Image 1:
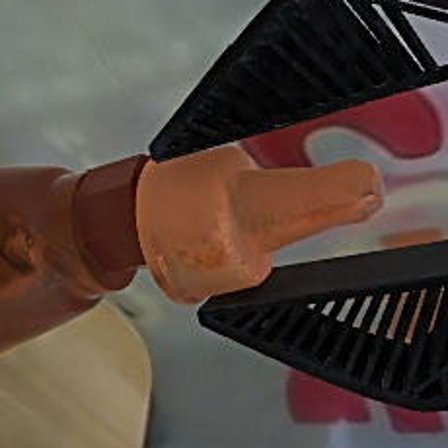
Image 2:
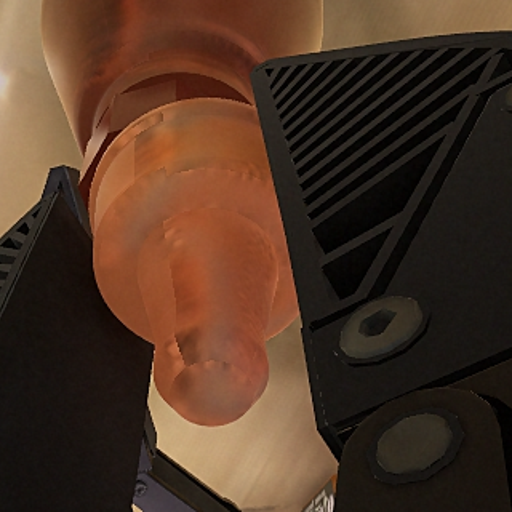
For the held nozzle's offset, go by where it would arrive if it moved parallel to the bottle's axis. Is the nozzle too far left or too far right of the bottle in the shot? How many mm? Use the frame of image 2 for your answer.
Right, 6 mm
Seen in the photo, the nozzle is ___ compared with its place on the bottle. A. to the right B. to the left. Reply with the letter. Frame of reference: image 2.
A
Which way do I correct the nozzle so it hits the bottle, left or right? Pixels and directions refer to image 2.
left
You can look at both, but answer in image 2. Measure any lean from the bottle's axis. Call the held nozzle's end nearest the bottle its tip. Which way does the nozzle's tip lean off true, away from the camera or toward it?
Away
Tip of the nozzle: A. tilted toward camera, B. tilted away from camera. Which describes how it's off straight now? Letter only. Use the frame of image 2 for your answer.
B
